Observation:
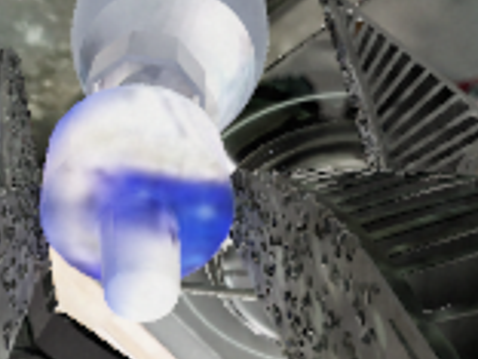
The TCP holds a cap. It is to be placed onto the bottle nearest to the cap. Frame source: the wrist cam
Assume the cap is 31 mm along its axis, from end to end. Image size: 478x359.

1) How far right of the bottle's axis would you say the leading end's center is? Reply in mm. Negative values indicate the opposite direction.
-0.3
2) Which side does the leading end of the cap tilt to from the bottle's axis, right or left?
left
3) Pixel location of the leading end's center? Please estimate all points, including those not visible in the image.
(135, 160)
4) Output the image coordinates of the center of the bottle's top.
(144, 111)
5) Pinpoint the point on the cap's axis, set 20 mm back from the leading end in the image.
(138, 239)
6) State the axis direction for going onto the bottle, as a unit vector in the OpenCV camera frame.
[0.07, -0.40, 0.91]
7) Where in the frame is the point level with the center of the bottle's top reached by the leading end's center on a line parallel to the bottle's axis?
(142, 112)
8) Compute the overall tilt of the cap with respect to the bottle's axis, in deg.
6
